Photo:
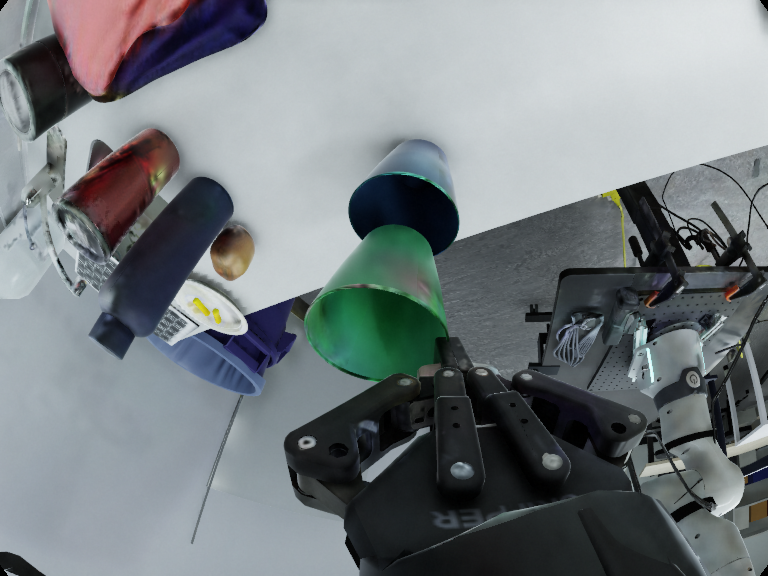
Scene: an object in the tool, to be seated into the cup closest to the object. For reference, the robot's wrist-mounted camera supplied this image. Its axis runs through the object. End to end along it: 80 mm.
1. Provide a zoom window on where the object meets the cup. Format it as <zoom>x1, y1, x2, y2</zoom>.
<zoom>240, 90, 510, 360</zoom>
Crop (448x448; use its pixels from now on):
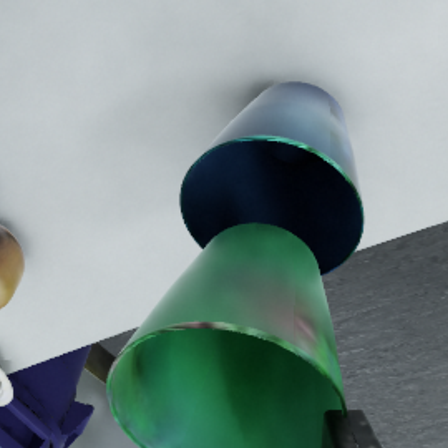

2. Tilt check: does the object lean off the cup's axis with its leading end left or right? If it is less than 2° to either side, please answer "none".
none

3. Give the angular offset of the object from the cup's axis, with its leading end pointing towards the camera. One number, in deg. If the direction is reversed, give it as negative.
-11

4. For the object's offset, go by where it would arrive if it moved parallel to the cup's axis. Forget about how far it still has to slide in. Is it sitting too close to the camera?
No

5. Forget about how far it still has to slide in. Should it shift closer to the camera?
Yes
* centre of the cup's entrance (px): (269, 217)
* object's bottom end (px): (259, 275)
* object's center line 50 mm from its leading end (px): (240, 355)
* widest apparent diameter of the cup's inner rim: 181 px
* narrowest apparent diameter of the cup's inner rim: 137 px
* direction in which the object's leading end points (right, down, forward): [0.16, -0.65, 0.74]
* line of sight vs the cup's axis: 41°
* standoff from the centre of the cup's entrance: 15.0 mm
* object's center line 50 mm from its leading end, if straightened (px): (233, 370)
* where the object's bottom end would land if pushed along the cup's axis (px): (265, 251)
